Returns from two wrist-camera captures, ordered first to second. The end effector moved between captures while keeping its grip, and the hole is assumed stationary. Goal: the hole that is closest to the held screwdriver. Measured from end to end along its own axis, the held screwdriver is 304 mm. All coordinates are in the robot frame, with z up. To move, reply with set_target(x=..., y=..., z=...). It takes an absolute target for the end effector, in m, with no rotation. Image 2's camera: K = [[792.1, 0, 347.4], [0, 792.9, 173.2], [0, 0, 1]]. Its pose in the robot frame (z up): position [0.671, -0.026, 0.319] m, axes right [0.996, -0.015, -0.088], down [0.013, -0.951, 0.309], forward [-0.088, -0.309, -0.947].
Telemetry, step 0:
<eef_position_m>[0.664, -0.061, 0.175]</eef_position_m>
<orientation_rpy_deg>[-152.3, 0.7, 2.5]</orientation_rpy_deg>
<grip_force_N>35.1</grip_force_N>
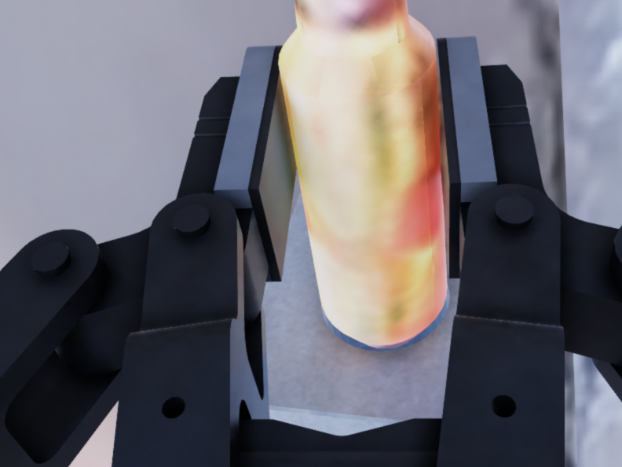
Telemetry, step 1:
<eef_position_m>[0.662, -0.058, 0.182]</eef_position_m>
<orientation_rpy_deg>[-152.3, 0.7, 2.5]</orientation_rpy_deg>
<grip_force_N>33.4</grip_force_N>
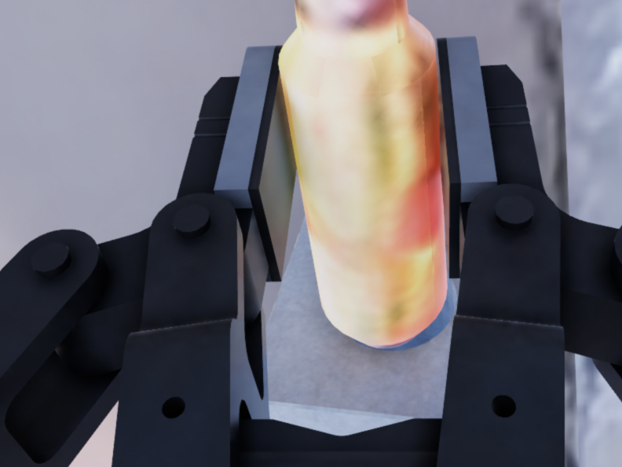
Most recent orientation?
[-152.3, 0.7, 2.5]

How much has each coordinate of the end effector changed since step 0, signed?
[-0.002, 0.003, 0.007]

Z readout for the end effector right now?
0.182 m
